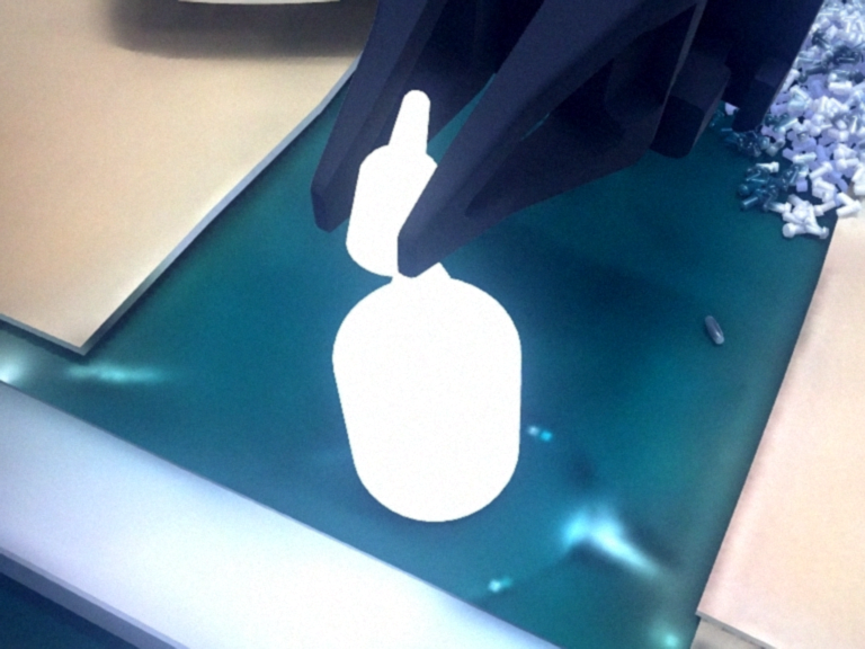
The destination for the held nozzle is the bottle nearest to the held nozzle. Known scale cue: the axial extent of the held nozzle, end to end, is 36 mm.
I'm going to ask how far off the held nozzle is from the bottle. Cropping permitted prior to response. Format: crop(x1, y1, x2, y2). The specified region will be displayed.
crop(200, 10, 570, 380)
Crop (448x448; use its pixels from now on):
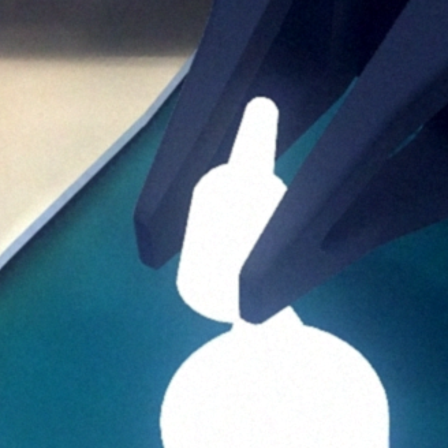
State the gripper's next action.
Swing the held nozzle's tail end 14 degrees left and 4 degrees toward the camera, pivoting on its leading end. Shift the held nozzle 6.3 mm right and 5.8 mm away from the camera. Then push it straight on.
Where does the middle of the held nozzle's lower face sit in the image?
[227, 286]
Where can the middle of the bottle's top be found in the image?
[267, 327]
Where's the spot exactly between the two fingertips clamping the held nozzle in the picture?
[194, 272]
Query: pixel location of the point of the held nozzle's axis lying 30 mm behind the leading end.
[259, 142]
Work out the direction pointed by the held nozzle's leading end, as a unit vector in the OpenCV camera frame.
[-0.19, 0.67, 0.72]
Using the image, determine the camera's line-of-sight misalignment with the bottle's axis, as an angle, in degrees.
40 degrees
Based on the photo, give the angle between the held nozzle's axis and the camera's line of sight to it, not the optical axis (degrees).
48 degrees
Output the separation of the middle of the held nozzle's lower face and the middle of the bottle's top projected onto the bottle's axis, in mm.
18.3 mm
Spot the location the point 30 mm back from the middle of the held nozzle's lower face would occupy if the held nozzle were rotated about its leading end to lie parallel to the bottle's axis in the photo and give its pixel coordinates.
[211, 150]
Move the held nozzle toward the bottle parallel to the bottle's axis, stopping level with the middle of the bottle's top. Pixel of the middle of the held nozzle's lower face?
[234, 355]
